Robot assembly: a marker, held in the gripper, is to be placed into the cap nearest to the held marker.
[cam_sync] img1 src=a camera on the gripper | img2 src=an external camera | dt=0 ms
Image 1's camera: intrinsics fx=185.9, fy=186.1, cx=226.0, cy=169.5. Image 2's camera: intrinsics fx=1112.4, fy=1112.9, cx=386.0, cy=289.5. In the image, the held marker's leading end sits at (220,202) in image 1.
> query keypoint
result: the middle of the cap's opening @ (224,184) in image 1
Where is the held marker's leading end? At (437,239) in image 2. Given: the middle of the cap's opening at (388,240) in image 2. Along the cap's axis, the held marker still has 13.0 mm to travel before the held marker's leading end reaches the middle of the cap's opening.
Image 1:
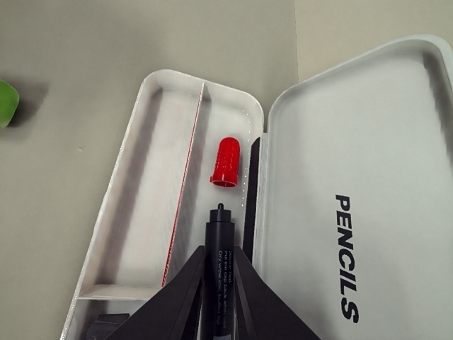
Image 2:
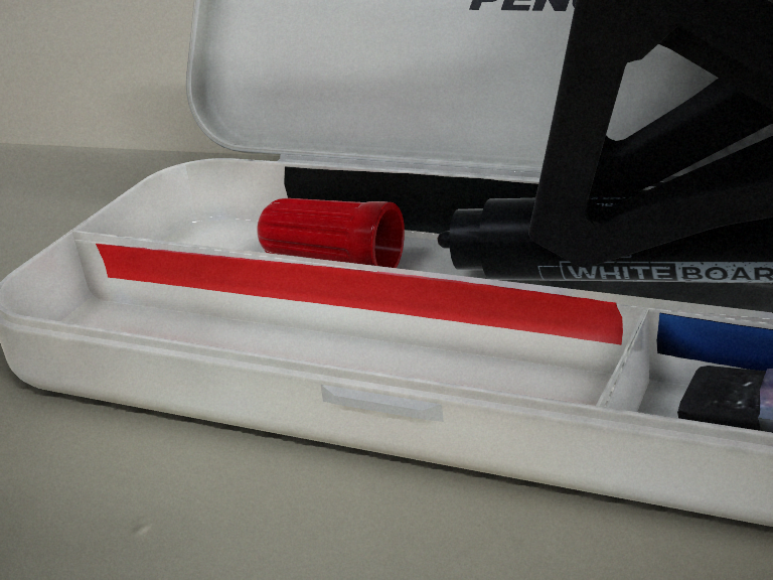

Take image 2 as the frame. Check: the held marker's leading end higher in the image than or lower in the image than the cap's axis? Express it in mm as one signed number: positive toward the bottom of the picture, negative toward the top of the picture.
-1.4
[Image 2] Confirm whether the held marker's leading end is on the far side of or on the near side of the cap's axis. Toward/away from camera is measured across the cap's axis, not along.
Near side
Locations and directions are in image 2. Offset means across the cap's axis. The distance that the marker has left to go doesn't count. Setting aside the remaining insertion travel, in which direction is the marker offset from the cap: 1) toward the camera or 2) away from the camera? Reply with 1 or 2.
1
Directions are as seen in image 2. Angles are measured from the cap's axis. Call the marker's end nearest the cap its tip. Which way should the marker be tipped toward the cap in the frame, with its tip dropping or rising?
rising
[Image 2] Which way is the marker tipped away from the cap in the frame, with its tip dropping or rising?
dropping
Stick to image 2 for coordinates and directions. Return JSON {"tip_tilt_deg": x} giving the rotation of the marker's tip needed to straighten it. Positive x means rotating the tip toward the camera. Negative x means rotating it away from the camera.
{"tip_tilt_deg": -3}
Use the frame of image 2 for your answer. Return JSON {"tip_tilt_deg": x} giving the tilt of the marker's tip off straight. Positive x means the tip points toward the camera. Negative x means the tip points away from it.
{"tip_tilt_deg": 3}
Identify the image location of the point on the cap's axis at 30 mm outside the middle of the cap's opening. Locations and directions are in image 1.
(217,230)
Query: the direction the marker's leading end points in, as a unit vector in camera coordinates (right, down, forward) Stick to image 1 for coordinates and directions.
[0.02, -0.94, 0.34]
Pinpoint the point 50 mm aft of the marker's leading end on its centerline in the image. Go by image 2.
(661,238)
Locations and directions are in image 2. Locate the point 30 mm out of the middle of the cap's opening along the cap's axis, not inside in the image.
(510,253)
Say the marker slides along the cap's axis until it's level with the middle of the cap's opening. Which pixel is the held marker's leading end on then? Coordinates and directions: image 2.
(386,234)
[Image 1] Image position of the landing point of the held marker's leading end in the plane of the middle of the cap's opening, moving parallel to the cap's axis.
(223,183)
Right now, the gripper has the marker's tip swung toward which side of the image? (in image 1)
Left
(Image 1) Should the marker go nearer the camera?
No
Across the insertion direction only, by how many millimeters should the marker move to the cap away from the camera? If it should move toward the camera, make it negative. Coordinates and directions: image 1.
+2.3 mm
